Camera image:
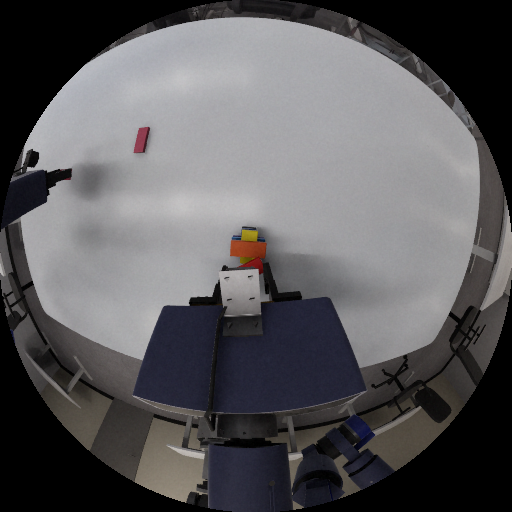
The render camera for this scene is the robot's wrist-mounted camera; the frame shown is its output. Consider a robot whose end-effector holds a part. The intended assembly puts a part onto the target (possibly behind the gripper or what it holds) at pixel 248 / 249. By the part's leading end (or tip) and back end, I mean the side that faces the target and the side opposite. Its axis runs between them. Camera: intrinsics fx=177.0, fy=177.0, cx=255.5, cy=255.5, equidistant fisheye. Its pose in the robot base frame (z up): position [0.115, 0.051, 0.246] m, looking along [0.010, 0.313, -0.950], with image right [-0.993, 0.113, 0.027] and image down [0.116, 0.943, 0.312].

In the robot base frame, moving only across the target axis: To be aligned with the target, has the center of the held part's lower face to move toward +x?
No
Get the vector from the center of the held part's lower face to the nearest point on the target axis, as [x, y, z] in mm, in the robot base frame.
[-4.3, -25.7, 0.0]
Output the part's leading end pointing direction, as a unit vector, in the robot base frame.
[0.00, 0.05, -1.00]
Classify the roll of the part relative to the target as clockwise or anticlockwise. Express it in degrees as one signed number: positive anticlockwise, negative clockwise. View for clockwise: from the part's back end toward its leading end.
32
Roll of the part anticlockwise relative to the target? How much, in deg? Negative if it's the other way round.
32
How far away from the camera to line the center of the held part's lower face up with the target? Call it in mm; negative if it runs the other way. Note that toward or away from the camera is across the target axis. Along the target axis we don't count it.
-26
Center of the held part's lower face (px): (247, 270)
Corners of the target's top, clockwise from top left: (230, 240), (267, 243), (265, 259), (229, 256)
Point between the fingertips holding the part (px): (246, 269)
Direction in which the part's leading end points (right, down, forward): [-0.02, -0.27, 0.96]
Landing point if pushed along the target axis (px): (247, 269)
